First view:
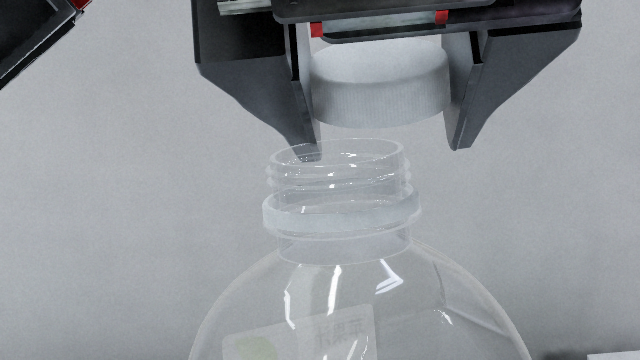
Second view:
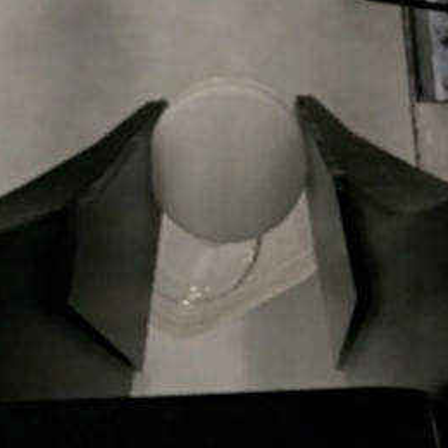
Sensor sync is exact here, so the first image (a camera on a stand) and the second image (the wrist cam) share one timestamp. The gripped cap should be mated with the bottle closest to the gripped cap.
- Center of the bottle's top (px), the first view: [336, 151]
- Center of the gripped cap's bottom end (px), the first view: [379, 102]
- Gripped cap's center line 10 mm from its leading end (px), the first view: [376, 67]
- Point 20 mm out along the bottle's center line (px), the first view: [329, 74]
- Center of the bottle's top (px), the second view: [186, 238]
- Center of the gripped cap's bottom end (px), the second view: [229, 151]
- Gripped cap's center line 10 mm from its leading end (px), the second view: [227, 161]
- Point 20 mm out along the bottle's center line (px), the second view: [175, 256]
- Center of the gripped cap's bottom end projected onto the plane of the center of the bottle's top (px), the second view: [230, 150]
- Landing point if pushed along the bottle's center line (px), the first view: [381, 131]
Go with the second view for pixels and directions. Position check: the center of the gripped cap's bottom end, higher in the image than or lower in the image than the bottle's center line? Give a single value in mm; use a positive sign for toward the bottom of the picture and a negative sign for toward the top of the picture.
-23.1
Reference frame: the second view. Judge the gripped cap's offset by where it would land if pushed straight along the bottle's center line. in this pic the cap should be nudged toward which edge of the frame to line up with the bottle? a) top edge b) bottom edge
b
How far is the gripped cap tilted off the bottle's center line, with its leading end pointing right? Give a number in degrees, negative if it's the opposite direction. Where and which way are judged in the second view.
-0.5
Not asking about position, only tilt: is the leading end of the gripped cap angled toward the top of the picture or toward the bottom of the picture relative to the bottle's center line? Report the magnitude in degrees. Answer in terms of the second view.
11.0° up
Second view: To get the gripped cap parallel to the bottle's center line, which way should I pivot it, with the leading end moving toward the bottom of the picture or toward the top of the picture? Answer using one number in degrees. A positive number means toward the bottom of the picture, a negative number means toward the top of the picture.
11.0
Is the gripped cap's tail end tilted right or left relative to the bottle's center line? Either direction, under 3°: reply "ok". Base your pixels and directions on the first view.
ok
